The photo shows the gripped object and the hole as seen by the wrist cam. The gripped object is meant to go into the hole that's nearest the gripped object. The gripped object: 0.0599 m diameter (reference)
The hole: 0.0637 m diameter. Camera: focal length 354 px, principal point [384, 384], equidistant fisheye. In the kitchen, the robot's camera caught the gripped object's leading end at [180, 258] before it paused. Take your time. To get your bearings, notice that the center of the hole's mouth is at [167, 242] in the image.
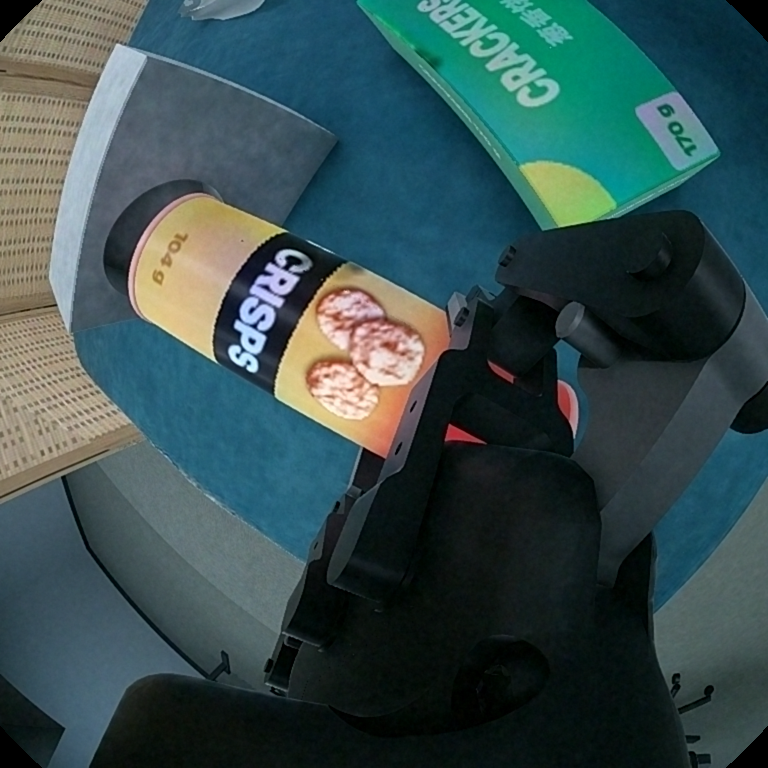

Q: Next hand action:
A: Swing the gripped object's back end 18° left and 4° closer to the camera, pivoting on its leading end. Then slide it straight in.
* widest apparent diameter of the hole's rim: 141 px
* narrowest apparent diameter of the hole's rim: 96 px
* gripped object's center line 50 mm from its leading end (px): [270, 306]
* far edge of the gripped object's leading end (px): [201, 288]
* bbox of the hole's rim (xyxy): [103, 179, 225, 298]
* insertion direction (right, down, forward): [-0.69, -0.71, 0.11]
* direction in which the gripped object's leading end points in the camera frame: [-0.88, -0.48, -0.03]
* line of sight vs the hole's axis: 43°
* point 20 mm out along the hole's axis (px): [186, 267]
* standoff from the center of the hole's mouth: 13.4 mm
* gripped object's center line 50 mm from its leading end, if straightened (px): [240, 334]
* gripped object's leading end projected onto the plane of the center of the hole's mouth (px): [167, 242]
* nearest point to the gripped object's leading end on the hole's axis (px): [179, 258]
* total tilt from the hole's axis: 19°
